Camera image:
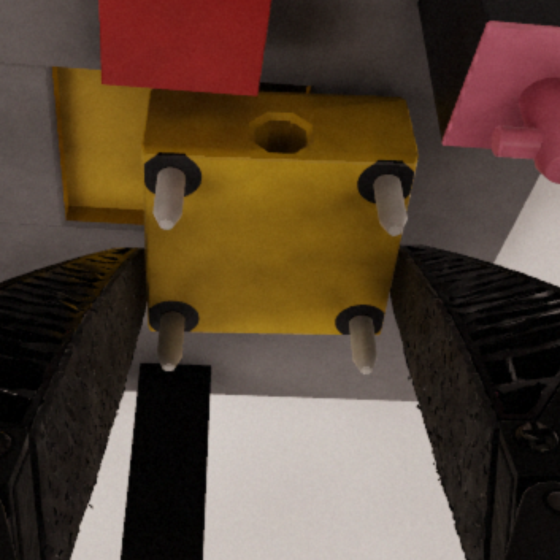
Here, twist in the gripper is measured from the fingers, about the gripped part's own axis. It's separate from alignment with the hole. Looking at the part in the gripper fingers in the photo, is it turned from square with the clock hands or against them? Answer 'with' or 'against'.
with
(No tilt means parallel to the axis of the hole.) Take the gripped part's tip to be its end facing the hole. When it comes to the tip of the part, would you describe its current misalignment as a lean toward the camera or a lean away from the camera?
Away
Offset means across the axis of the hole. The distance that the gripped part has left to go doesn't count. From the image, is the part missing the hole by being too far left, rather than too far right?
No
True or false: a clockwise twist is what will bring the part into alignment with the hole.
True
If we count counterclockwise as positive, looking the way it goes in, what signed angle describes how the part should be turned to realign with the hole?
-2.8°
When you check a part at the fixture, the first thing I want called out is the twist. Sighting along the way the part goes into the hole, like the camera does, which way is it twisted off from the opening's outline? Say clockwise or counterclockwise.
counterclockwise
